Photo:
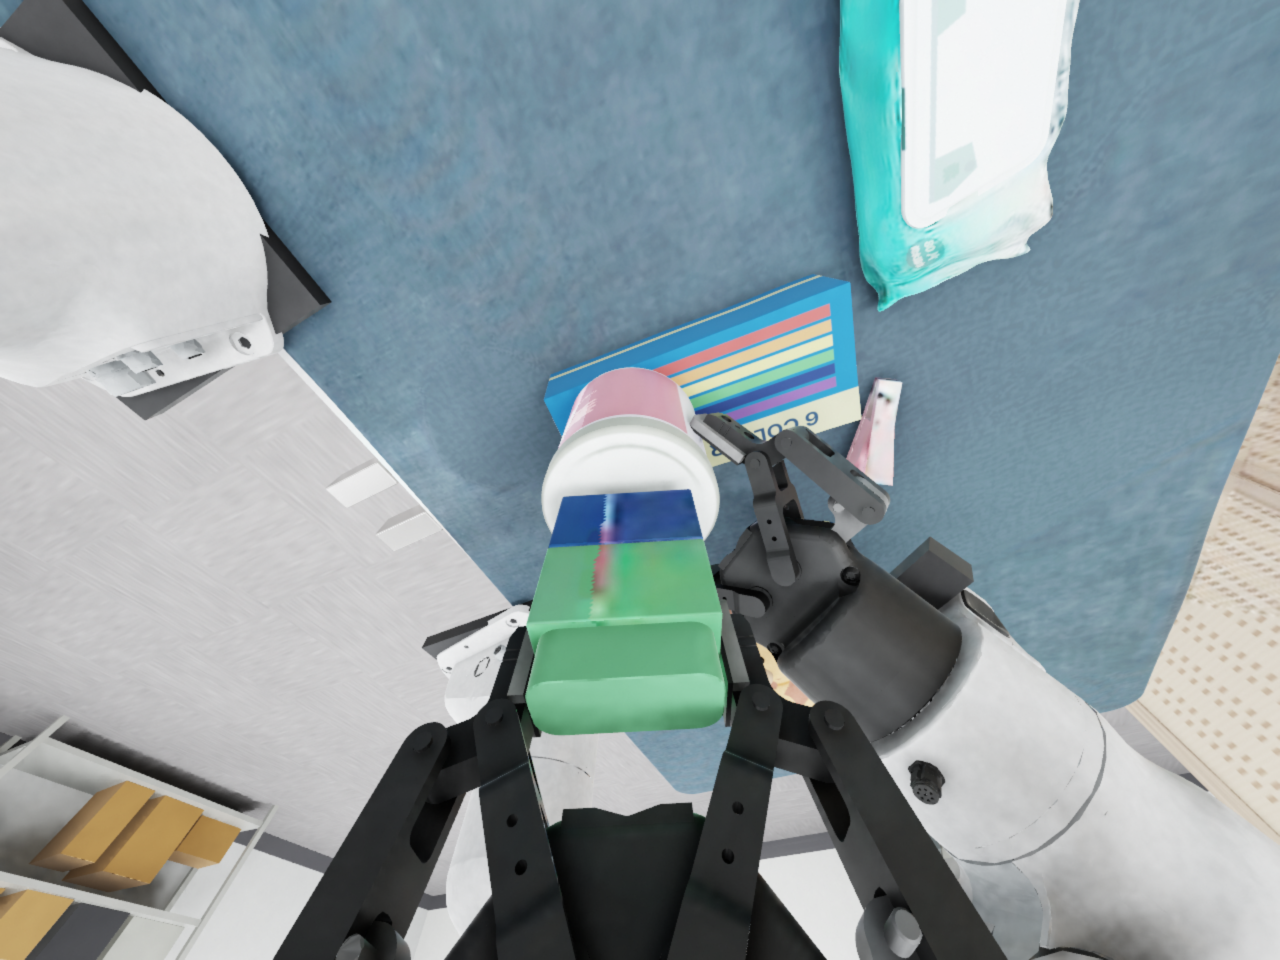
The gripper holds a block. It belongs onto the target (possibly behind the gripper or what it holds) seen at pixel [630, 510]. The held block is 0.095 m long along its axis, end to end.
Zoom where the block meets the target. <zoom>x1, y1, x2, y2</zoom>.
<zoom>420, 330, 970, 880</zoom>
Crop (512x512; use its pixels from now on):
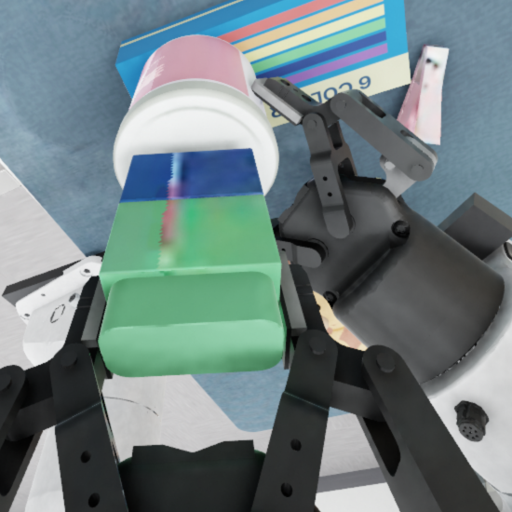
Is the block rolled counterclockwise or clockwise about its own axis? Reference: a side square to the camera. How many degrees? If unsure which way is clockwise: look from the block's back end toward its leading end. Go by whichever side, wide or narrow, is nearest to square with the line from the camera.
4° counterclockwise
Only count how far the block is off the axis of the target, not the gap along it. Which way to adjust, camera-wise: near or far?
Near.
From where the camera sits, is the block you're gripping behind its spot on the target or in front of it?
Behind
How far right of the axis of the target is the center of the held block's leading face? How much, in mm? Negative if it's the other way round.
1
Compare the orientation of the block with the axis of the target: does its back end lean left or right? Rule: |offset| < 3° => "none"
none
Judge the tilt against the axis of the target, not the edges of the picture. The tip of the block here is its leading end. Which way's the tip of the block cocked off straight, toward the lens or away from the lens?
Away
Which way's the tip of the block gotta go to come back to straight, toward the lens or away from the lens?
Toward
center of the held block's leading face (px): (196, 198)
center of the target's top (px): (195, 168)
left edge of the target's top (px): (112, 165)
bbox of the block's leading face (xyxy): [132, 147, 252, 242]
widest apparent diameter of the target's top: 164 px
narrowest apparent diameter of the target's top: 133 px
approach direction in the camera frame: [0.00, -0.54, 0.84]
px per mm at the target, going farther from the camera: 1.4
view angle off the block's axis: 38°
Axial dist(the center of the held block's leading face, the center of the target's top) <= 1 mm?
no
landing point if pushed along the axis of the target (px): (196, 180)
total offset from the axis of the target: 9 mm
